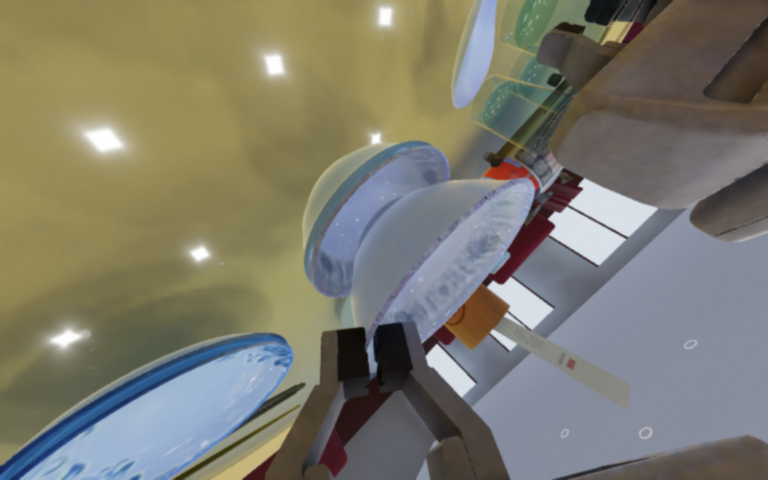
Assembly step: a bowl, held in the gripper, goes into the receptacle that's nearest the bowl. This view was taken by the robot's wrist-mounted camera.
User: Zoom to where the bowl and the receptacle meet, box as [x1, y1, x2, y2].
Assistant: [170, 60, 460, 350]
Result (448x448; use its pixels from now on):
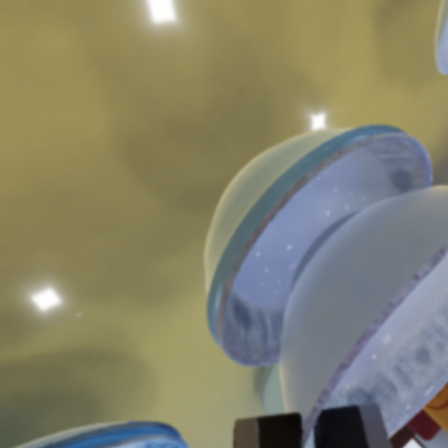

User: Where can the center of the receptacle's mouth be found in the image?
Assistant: [341, 266]

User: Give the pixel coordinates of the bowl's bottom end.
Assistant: [343, 266]

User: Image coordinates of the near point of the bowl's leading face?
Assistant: [313, 241]

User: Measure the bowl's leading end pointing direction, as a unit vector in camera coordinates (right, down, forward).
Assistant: [-0.63, -0.58, 0.51]

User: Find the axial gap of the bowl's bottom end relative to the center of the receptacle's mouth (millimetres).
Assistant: 5.9

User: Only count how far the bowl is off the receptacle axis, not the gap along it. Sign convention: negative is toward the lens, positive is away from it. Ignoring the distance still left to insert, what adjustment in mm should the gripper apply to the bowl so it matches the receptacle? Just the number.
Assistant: 11.2

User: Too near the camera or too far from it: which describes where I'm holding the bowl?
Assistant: Too near the camera.

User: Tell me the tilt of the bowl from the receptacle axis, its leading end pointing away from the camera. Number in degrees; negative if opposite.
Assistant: 6
